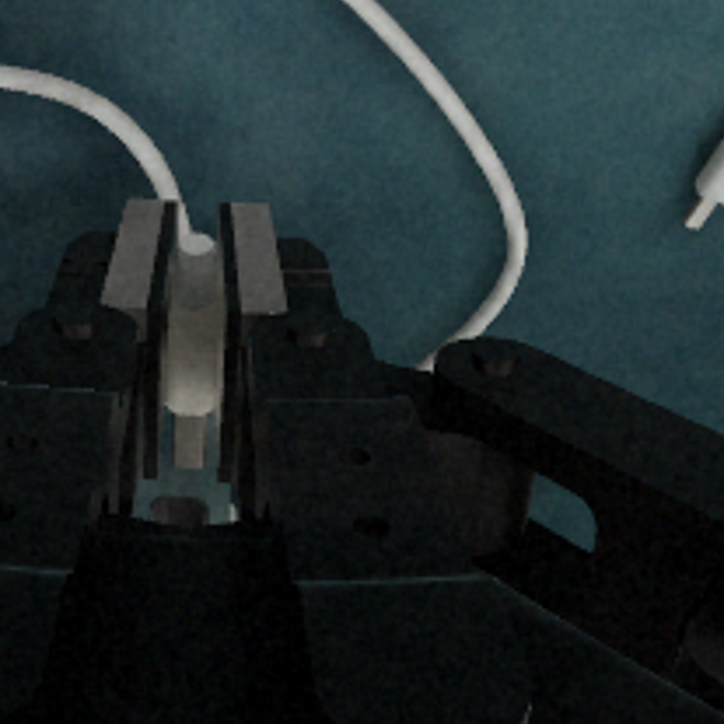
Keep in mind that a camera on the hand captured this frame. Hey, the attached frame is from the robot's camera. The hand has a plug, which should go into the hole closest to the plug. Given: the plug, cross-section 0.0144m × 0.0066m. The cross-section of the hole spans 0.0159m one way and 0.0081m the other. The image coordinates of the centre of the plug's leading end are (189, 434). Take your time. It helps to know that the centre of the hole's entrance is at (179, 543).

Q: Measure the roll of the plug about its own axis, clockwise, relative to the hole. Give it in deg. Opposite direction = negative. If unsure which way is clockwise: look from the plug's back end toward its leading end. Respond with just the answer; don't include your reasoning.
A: 1
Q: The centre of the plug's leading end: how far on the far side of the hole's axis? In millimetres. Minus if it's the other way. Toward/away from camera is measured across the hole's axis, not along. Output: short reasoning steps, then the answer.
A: Leading end at (189, 434), hole at (179, 543)
Gap along the axis ≈ 13.9 mm
Pushed straight in, it lands at (180, 491)
Its miss has a component of 50.9 px to the far side
Scale that way ≈ 5.35 px/mm
Offset = 50.9 / 5.35 = 9.5 mm
Final answer: 9.5
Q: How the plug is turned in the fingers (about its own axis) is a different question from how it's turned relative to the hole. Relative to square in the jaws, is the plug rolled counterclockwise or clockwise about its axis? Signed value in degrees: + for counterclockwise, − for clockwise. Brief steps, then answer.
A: Across its leading end, its midline runs from (173, 434) to (205, 435)
Square in the fingers, that would run from (173, 434) to (205, 435)
So it's rolled about 0°
Final answer: 0
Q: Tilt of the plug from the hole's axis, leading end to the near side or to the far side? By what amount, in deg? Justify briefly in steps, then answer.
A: Leading end at (189, 434)
30 mm back along its center line: (194, 284)
If it were straight, that would be at (212, 283)
The difference has a component of 2.7 px to the near side
At about 5.39 px/mm, that's 2.7 / 5.39 = 0.5 mm
Its back end leans asin(0.5 / 30) = 1° that way, so its leading end points to the far side
Final answer: Far side, 1°
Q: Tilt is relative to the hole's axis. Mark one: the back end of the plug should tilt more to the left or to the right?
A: right
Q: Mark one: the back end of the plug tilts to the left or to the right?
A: left
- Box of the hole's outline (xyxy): [149, 499, 207, 588]
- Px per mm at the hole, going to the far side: 5.5
